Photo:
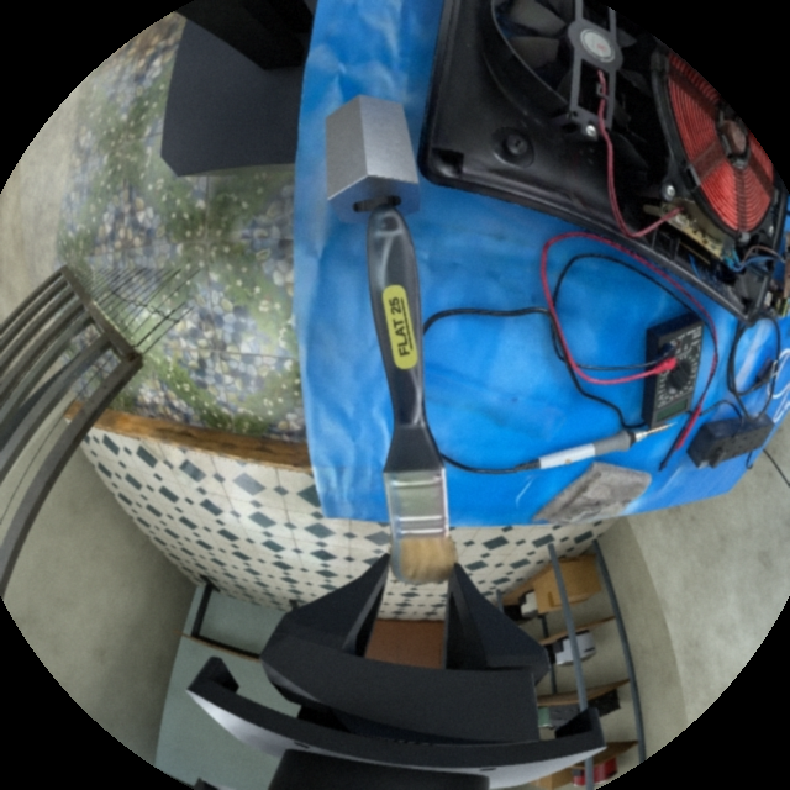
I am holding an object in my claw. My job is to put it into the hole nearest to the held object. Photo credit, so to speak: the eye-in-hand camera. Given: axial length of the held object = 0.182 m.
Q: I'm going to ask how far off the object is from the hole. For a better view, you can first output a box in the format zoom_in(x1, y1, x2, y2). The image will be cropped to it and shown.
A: zoom_in(260, 120, 510, 370)
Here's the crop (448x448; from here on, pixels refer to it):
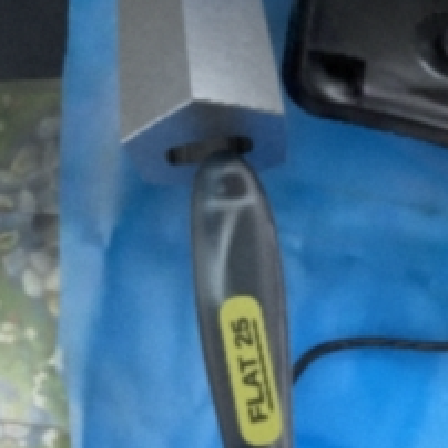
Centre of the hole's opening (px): (209, 150)
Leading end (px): (220, 151)
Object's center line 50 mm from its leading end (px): (246, 345)
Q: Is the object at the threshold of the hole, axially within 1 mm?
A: Yes
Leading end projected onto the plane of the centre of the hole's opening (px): (220, 149)
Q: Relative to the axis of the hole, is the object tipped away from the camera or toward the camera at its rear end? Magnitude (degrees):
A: Away, 3°
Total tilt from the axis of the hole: 3°
